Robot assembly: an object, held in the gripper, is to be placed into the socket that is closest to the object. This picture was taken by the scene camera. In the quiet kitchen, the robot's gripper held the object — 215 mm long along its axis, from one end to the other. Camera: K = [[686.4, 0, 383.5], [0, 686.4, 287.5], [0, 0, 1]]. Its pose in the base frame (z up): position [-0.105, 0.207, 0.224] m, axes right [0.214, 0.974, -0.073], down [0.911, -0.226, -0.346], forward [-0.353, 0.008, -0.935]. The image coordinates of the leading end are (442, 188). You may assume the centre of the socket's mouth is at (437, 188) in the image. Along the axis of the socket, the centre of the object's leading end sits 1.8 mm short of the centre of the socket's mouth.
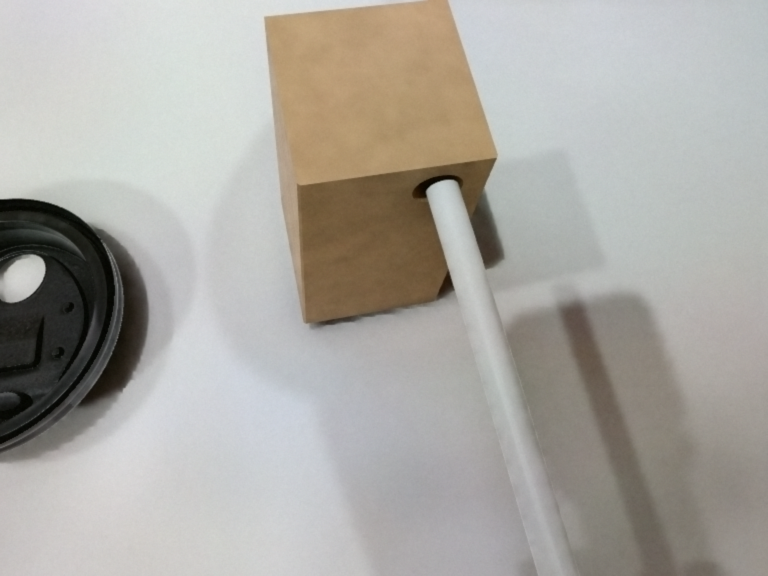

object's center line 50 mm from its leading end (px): (503, 399)
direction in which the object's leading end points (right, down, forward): [-0.22, -0.91, 0.34]
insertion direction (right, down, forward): [-0.21, -0.91, 0.35]
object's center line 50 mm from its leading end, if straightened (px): (502, 399)
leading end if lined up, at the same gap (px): (439, 195)
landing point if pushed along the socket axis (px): (440, 181)
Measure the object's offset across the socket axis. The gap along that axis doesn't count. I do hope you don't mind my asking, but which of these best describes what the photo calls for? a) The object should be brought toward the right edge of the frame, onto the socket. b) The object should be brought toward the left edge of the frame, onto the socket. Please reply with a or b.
b
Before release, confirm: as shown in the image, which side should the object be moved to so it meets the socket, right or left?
Left
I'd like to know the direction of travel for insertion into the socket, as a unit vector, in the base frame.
[-1.00, 0.00, 0.00]
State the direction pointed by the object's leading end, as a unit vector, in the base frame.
[-1.00, -0.01, 0.01]
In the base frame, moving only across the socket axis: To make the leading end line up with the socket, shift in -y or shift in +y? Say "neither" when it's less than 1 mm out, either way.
neither
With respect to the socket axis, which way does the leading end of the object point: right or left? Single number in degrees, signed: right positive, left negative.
-0.4
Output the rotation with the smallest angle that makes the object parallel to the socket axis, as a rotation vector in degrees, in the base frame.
[0, -1, 0]
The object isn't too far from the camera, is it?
No, it isn't.
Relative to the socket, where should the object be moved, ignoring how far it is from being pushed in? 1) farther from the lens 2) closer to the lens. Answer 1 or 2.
1
